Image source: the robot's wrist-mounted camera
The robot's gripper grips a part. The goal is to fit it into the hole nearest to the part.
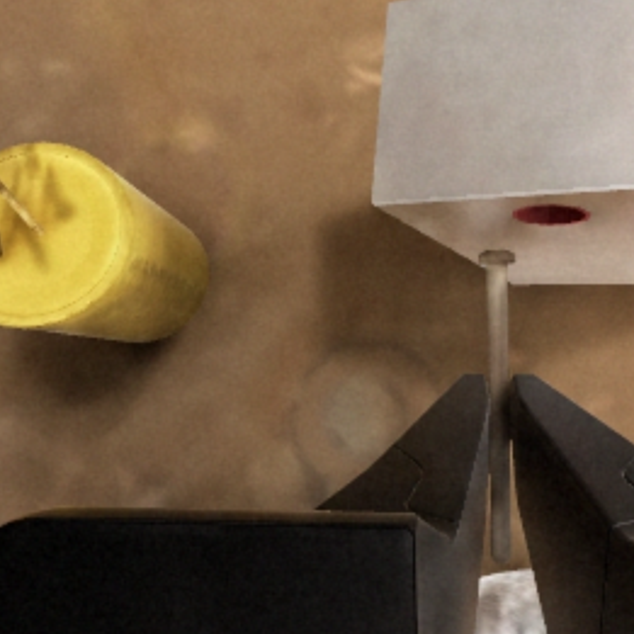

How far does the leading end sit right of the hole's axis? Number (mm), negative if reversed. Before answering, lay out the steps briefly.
Leading end at (496, 250), hole at (550, 215)
Gap along the axis ≈ 4.7 mm
Pushed straight in, it lands at (498, 224)
Its miss has a component of 52.4 px left
Scale that way ≈ 5.87 px/mm
Offset = 52.4 / 5.87 = 8.9 mm
Answer: -8.9
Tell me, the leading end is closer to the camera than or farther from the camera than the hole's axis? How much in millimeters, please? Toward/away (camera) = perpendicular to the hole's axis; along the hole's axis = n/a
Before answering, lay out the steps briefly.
Leading end at (496, 250), hole at (550, 215)
Gap along the axis ≈ 4.7 mm
Pushed straight in, it lands at (498, 224)
Its miss has a component of 10.4 px farther from the camera
Scale that way ≈ 1.5 px/mm
Offset = 10.4 / 1.5 = 6.9 mm
Answer: Farther, 6.9 mm
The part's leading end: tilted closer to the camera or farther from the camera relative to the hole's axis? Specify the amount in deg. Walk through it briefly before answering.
If it were straight, the part would be seen about 78° from end-on
It's seen about 89° from end-on
Its back end leans 89 - 78 = 11° farther from the camera, so its leading end points closer to the camera
Answer: Closer, 11 degrees
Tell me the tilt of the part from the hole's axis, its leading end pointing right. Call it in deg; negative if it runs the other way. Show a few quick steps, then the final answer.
Leading end at (496, 250)
50 mm back along its center line: (500, 531)
If it were straight, that would be at (483, 549)
The difference has a component of 15.0 px right
At about 5.93 px/mm, that's 15.0 / 5.93 = 2.5 mm
Its back end leans asin(2.5 / 50) = 3° that way, so its leading end points left
Answer: -3
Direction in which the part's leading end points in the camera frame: [-0.01, -1.00, 0.00]
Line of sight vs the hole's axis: 75 degrees
